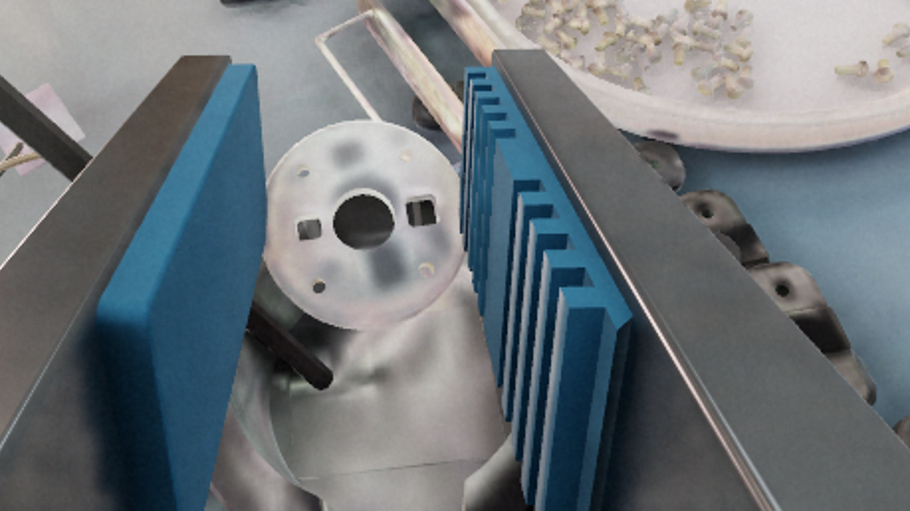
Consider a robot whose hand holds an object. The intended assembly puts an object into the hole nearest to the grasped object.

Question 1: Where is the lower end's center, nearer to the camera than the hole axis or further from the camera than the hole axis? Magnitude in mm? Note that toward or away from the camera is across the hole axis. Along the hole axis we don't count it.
further, 12.0 mm
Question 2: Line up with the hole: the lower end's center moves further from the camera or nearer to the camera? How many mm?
nearer, 12.0 mm
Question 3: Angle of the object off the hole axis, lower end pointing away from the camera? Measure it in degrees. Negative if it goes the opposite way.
16.7
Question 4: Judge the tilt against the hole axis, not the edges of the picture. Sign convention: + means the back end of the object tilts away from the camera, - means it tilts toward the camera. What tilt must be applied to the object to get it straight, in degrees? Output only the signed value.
+16.7
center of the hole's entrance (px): [373, 336]
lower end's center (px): [363, 223]
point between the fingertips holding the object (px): [362, 147]
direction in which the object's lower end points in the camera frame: [0.04, 0.30, 0.95]
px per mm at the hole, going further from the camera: 7.9
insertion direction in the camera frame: [0.15, 0.54, 0.83]
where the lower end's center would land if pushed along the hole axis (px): [369, 245]
